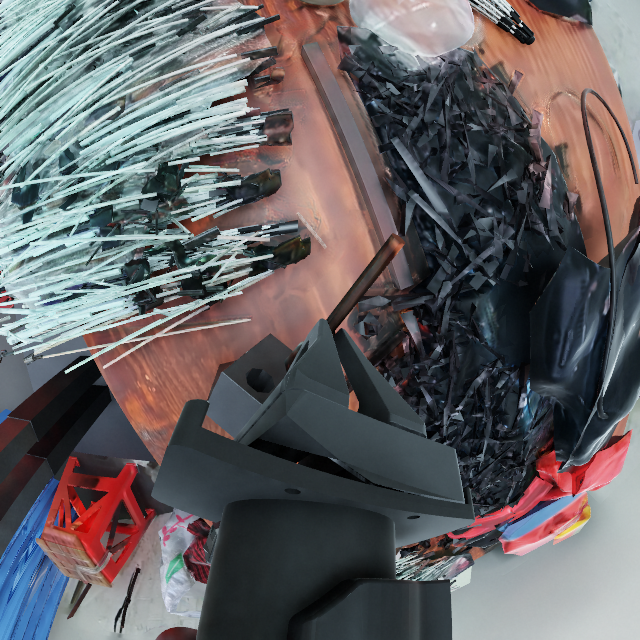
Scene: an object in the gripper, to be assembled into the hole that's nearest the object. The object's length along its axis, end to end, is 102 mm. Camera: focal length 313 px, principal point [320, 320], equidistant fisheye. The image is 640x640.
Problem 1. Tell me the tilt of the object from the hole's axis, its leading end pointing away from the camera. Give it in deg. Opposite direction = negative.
6
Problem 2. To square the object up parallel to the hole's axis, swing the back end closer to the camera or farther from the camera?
farther
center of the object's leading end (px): [294, 370]
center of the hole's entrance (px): [260, 380]
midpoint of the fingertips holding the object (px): [326, 331]
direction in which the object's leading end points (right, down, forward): [-0.49, 0.65, 0.58]
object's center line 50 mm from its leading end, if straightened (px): [337, 311]
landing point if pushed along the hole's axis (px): [281, 389]
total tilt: 6°
